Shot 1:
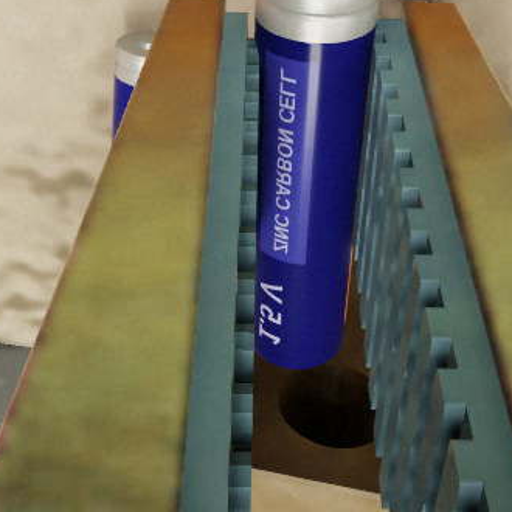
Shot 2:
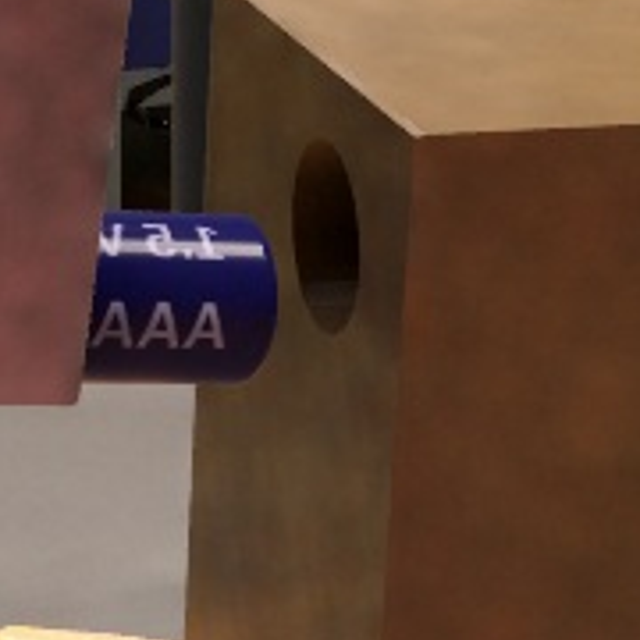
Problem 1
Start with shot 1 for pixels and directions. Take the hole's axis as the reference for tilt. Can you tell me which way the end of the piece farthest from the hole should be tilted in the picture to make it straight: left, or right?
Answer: Right
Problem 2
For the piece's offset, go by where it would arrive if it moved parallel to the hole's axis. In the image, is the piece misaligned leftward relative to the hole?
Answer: Yes
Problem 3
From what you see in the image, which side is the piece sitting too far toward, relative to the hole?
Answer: The left
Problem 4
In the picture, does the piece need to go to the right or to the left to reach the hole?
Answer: It needs to go to the right.
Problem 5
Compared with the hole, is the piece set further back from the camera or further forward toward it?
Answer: Further back
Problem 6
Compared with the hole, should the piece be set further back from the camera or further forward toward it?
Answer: Further forward
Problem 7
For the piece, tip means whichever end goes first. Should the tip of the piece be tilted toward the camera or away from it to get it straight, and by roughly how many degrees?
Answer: Toward the camera, 7°
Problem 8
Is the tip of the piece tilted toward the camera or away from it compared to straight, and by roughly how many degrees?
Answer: Away from the camera, 7°
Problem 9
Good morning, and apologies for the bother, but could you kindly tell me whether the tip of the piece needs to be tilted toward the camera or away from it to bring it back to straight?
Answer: Toward
